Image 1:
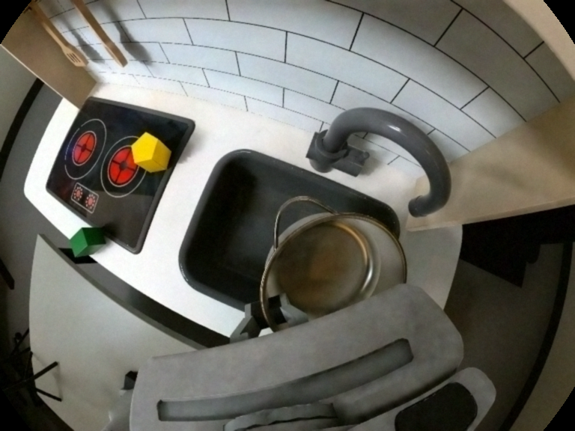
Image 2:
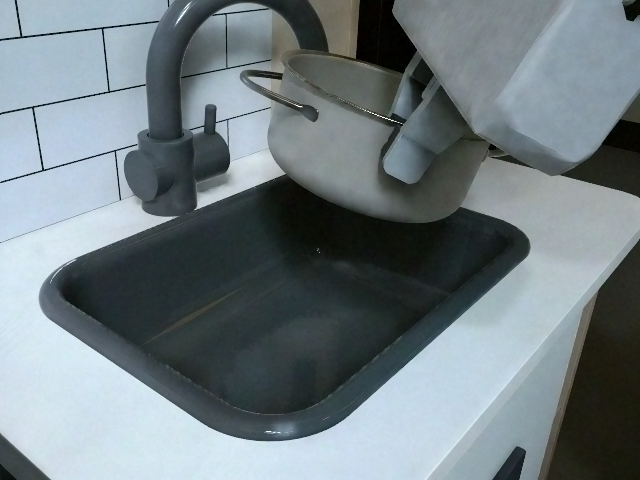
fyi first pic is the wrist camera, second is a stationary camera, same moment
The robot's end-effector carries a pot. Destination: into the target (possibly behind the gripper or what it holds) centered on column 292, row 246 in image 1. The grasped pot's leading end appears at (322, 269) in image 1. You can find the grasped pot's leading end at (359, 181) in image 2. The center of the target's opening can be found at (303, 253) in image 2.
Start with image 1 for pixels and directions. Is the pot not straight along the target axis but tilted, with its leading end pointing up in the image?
yes
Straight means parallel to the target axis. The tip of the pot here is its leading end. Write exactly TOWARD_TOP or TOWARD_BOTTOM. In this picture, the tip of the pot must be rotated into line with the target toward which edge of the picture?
TOWARD_BOTTOM
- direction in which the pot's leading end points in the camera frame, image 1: [-0.13, -0.12, 0.98]
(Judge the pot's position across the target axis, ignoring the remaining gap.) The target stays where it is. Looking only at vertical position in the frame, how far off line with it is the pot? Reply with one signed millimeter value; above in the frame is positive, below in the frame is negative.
-22.7 mm
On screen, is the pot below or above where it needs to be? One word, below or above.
below
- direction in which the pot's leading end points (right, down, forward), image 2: [-0.30, 0.85, 0.43]
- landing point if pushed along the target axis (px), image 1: (316, 266)
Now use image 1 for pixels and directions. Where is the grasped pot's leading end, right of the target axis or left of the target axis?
right
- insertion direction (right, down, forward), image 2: [-0.04, 0.89, 0.46]
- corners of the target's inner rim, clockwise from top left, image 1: (230, 146), (401, 214), (354, 341), (177, 274)
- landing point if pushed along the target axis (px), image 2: (355, 239)
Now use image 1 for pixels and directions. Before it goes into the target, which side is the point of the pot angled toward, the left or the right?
It's angled toward the left.
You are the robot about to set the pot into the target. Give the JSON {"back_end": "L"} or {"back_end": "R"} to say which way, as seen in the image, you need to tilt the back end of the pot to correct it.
{"back_end": "L"}
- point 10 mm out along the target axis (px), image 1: (293, 246)
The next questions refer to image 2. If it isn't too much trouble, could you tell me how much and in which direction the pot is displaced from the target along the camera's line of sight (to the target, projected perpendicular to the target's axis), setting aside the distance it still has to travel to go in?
19.8 mm away from the camera
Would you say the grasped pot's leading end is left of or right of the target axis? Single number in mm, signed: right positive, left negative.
28.9
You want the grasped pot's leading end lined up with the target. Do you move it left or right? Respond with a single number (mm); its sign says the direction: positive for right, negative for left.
-28.9
